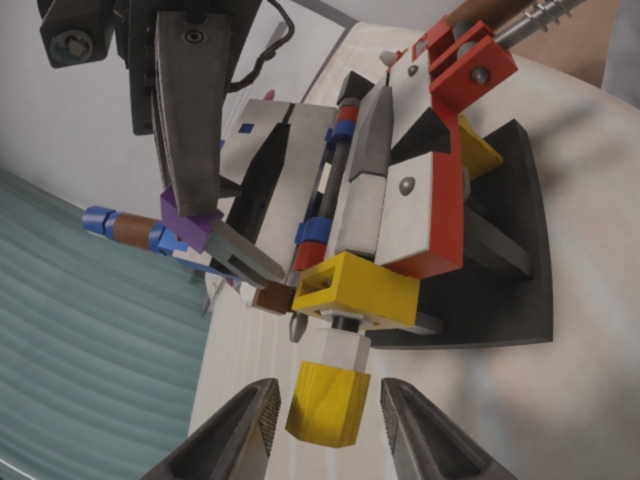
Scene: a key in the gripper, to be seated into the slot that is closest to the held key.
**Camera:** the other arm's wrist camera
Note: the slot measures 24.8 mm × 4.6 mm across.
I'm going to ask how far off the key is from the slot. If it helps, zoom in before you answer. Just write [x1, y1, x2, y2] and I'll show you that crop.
[110, 70, 420, 380]
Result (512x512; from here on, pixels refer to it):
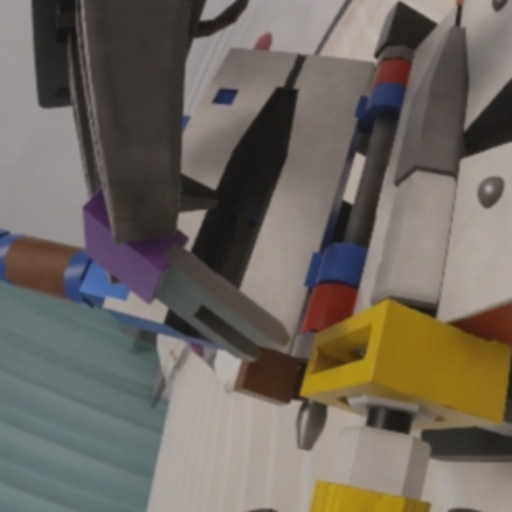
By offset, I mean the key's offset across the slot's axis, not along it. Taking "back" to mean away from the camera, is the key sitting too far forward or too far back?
too far back
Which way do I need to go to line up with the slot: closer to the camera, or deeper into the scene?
Closer to the camera.
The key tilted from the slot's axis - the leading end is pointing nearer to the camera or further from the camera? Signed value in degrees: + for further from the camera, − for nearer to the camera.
-4
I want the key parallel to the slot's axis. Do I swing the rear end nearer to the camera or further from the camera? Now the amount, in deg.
Nearer, 4°
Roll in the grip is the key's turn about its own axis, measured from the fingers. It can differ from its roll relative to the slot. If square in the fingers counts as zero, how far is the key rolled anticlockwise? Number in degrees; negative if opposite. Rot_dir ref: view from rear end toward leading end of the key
0
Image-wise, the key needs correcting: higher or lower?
Higher
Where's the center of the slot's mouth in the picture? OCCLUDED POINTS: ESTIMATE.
(338, 351)
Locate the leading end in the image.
(269, 351)
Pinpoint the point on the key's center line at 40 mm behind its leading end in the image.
(106, 226)
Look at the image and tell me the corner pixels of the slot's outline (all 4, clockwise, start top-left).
(317, 346), (372, 323), (364, 357), (310, 374)
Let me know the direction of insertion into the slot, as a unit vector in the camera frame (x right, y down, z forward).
[0.87, 0.37, 0.33]
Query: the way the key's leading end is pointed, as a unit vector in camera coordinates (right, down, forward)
[0.77, 0.60, 0.21]
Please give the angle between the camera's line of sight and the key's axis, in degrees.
80°
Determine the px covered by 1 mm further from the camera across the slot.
1.9
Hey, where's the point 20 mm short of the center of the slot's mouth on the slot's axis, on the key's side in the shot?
(242, 315)
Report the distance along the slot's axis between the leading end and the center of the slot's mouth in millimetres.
11.8 mm
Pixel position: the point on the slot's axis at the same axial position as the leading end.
(283, 331)
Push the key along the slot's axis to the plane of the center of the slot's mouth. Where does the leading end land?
(323, 371)
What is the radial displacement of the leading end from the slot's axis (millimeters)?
6.2 mm
